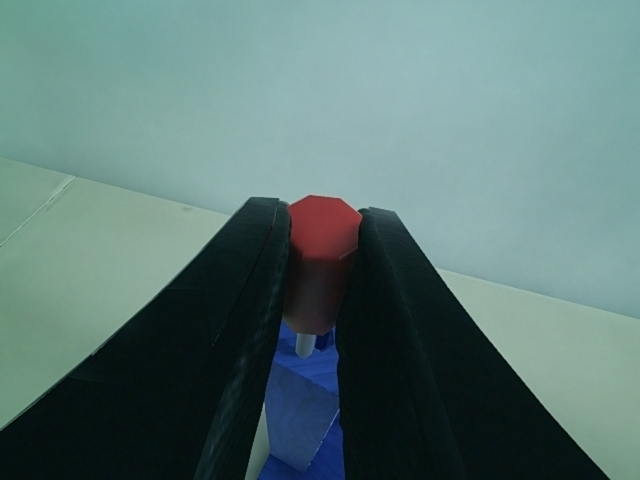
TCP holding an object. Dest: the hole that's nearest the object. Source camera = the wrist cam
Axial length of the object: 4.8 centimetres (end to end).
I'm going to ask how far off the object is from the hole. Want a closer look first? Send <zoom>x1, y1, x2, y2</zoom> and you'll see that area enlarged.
<zoom>240, 290, 360, 410</zoom>
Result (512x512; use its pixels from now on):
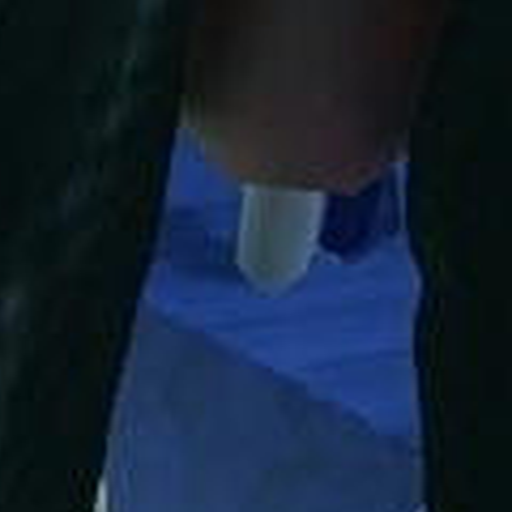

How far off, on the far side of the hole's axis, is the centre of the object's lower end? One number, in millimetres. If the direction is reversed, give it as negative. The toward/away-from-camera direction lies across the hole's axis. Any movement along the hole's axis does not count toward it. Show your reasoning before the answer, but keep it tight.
Lower end at (269, 274), hole at (341, 202)
Gap along the axis ≈ 1.1 mm
Pushed straight in, it lands at (268, 280)
Its miss has a component of 91.3 px to the near side
Scale that way ≈ 16.13 px/mm
Offset = 91.3 / 16.13 = 5.7 mm
Final answer: -5.7

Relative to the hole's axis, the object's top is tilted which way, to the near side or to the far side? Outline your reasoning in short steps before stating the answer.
If it were straight, the object would be seen about 21° from end-on
It's seen about 22° from end-on
Its top leans 22 - 21 = 1° to the far side, so its lower end points to the near side
Final answer: far side

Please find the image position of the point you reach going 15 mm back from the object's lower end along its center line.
(288, 156)

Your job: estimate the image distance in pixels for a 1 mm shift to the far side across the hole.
15.5
